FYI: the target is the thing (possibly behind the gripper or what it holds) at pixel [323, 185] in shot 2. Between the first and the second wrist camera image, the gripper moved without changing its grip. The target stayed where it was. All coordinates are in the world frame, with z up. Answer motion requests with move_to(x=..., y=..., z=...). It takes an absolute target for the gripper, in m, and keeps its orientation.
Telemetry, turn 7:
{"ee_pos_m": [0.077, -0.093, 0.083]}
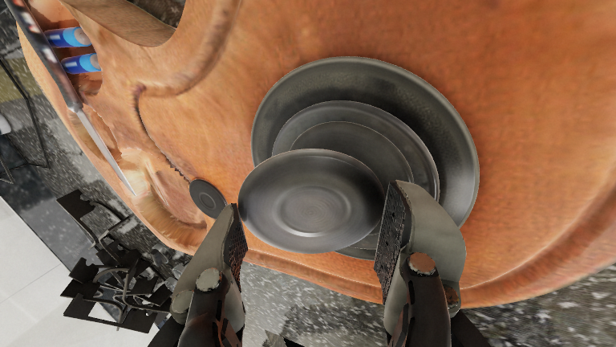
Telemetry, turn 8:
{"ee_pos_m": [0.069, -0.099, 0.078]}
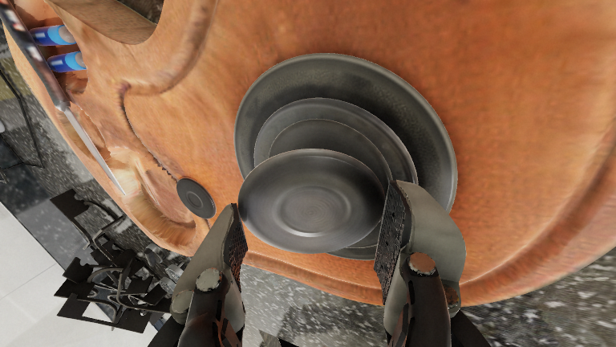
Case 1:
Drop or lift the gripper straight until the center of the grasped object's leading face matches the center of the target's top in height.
move_to(x=0.069, y=-0.099, z=0.062)

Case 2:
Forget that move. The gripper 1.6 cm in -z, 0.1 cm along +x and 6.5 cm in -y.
move_to(x=0.070, y=-0.164, z=0.062)
